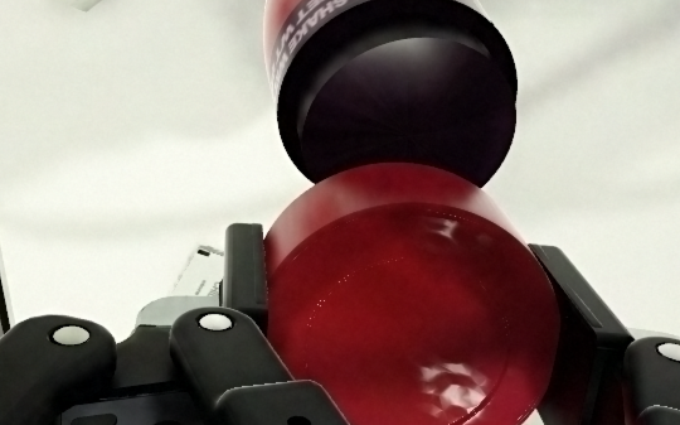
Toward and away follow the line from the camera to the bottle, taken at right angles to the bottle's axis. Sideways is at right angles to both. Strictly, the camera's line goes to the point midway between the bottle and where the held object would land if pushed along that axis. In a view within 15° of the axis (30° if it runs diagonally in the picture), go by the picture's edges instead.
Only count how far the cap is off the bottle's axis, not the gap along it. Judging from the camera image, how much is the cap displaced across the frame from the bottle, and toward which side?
13 mm toward the left
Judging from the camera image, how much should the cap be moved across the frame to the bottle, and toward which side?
13 mm toward the right
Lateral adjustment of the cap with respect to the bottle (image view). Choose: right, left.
Right
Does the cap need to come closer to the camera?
Yes.
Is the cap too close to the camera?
No.
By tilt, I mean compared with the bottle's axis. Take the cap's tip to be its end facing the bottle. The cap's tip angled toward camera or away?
away
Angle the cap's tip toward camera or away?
toward
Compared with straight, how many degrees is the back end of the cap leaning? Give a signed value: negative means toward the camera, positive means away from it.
-15.6°
